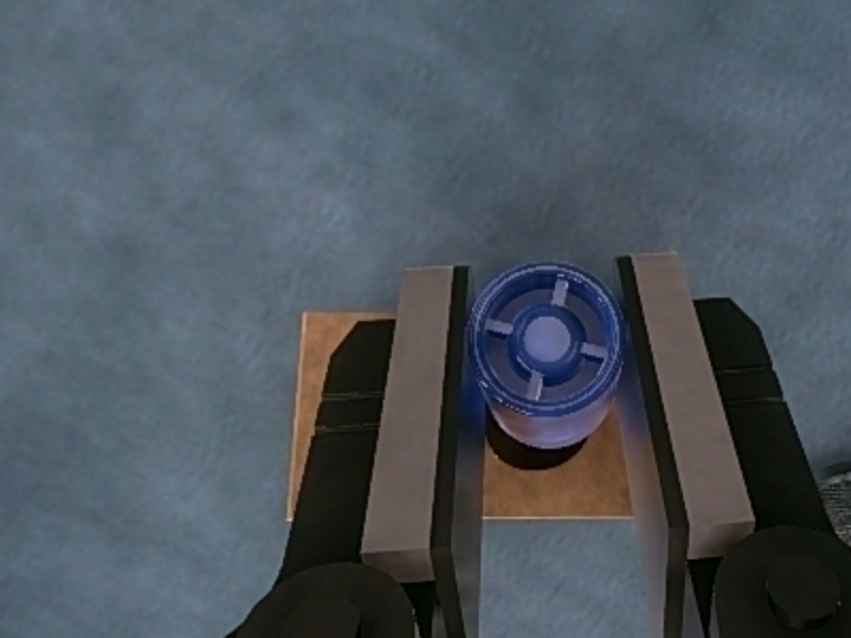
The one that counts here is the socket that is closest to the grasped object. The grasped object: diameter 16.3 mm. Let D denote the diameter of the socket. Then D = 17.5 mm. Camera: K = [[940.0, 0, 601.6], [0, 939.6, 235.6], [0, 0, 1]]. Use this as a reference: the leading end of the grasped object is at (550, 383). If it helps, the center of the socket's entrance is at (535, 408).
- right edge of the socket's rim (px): (596, 408)
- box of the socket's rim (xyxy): [474, 348, 595, 470]
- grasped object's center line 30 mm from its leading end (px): (546, 335)
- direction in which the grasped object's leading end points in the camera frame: [-0.04, 0.30, 0.95]
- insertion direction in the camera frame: [-0.05, 0.27, 0.96]

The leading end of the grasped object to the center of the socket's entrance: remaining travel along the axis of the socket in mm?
Unclear when looking along the axis: roughly 11 to 26 mm. A side view would settle it.
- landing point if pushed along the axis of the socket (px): (550, 397)

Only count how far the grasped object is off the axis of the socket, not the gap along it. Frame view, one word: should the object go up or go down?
down

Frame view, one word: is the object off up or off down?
up

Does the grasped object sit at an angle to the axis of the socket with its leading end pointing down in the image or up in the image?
down

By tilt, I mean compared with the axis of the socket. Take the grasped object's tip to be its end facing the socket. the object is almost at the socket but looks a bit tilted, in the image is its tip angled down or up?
its tip is angled down.

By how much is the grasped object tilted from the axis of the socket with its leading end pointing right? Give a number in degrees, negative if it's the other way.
1

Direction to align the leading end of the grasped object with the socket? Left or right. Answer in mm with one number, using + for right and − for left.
-2

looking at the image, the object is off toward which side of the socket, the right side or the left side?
the right side
